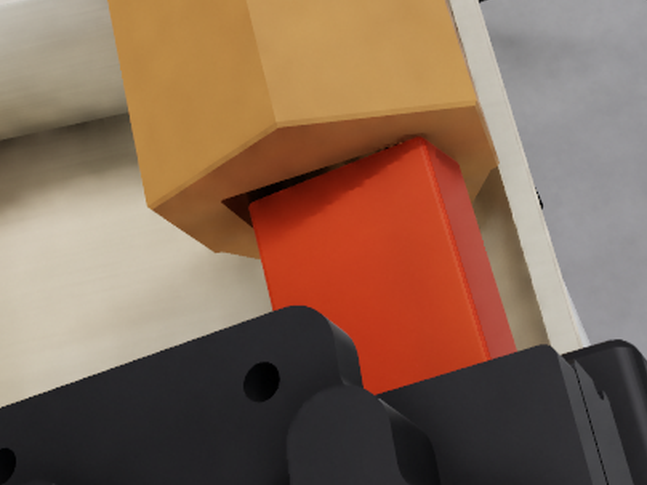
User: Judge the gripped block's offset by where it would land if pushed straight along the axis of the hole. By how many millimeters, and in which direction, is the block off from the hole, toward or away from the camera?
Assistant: 1.7 mm toward the camera
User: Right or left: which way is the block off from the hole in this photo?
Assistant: It's off to the right.
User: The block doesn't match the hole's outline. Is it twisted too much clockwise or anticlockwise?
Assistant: anticlockwise
